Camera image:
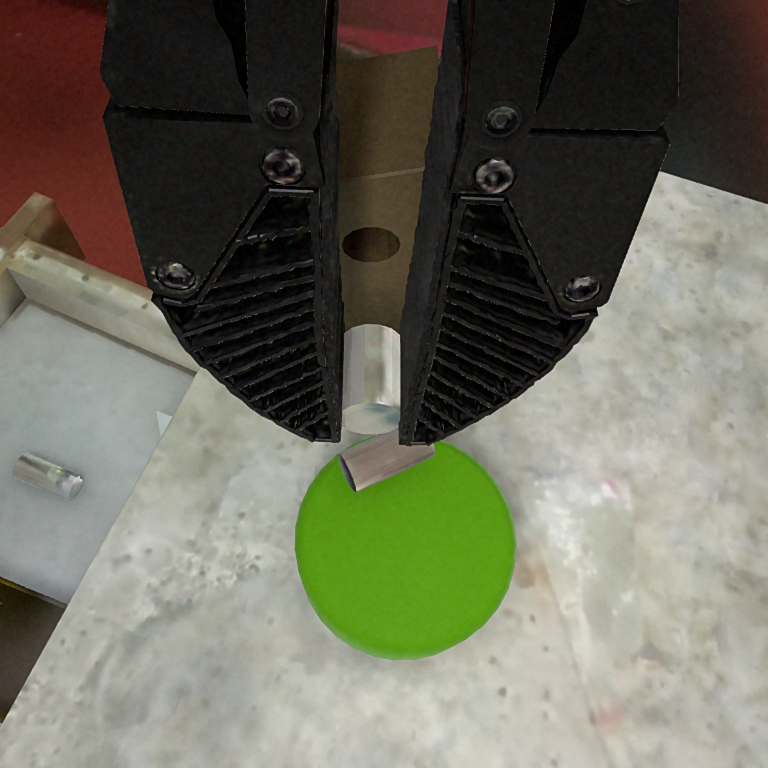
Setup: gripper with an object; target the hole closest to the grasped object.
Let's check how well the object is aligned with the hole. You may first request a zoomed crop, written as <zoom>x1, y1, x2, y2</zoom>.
<zoom>220, 160, 540, 480</zoom>
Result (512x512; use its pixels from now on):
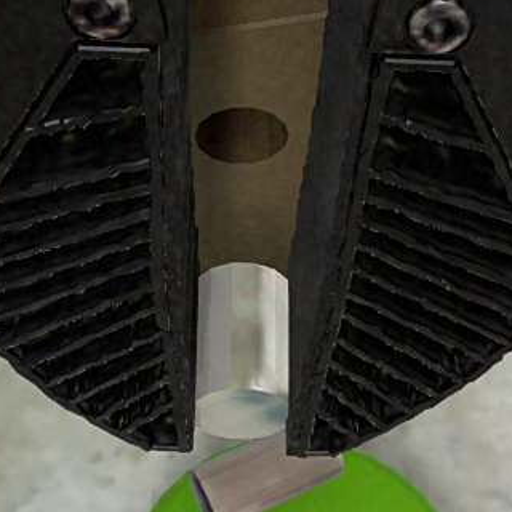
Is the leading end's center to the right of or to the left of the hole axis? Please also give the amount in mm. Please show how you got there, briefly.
Leading end at (241, 289), hole at (241, 136)
Gap along the axis ≈ 26.4 mm
Pushed straight in, it lands at (237, 126)
Its miss has a component of 3.5 px to the left
Scale that way ≈ 6.99 px/mm
Offset = 3.5 / 6.99 = 0.5 mm
Final answer: 0.5 mm left
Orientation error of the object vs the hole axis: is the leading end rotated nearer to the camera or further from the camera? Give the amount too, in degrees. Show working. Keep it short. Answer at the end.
Leading end at (241, 289)
10 mm back along its center line: (241, 353)
If it were straight, that would be at (243, 358)
The difference has a component of 3.9 px nearer to the camera
At about 3.34 px/mm, that's 3.9 / 3.34 = 1.2 mm
Its back end leans asin(1.2 / 10) = 7° that way, so its leading end points further from the camera
Final answer: 7° further
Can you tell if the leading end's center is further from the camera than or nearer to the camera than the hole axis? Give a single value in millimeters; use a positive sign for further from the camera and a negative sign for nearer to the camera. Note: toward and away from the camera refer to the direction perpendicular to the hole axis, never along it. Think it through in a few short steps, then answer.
Leading end at (241, 289), hole at (241, 136)
Gap along the axis ≈ 26.4 mm
Pushed straight in, it lands at (237, 126)
Its miss has a component of 10.7 px nearer to the camera
Scale that way ≈ 4.26 px/mm
Offset = 10.7 / 4.26 = 2.5 mm
Final answer: -2.5
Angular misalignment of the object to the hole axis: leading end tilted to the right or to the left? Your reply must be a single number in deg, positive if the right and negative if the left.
+1
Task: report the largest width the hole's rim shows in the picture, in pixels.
94
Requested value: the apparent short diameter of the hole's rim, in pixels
56
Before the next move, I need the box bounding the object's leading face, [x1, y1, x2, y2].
[192, 260, 291, 316]
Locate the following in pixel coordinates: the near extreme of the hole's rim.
(240, 106)
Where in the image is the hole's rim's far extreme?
(242, 164)
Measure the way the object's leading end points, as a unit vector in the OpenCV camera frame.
[0.00, -0.85, 0.53]
